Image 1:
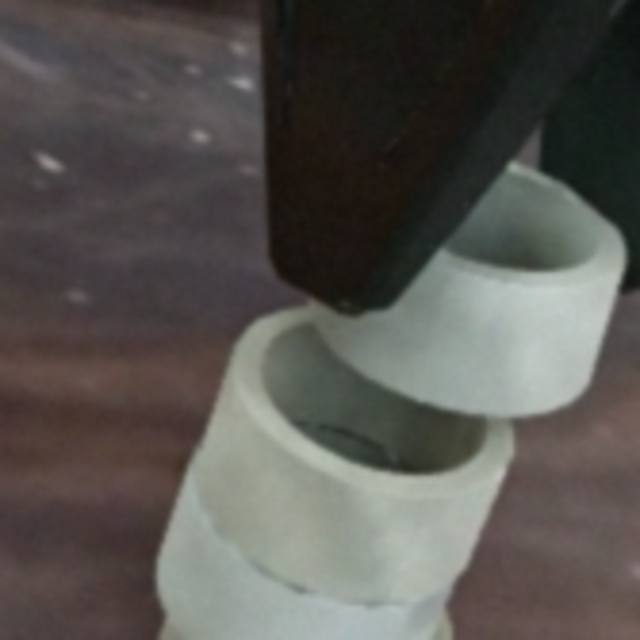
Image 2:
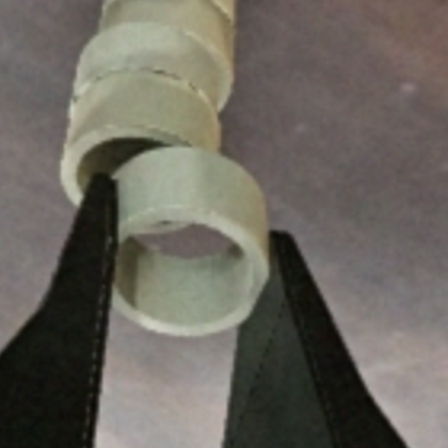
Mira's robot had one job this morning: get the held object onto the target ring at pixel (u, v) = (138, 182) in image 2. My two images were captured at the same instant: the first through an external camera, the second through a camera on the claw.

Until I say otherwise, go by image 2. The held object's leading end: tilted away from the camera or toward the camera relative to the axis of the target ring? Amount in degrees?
Away, 6°

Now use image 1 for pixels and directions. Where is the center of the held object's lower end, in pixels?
(449, 336)

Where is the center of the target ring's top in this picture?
(375, 393)

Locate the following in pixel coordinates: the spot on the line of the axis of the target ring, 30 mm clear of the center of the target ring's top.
(509, 31)

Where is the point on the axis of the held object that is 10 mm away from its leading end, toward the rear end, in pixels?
(483, 215)

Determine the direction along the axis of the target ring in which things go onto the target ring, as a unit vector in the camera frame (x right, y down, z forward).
[-0.30, 0.89, 0.35]

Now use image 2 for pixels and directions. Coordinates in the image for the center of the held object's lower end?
(184, 209)

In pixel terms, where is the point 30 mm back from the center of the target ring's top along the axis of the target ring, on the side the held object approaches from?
(114, 408)

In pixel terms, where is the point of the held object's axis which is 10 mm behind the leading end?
(181, 272)

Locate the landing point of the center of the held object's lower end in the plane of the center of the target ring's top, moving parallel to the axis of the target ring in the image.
(185, 187)

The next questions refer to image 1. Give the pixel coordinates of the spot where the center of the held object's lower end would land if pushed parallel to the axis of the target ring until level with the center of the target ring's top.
(434, 374)

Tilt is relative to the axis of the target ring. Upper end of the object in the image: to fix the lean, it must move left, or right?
right

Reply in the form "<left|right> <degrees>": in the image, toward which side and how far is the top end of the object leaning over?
left 4
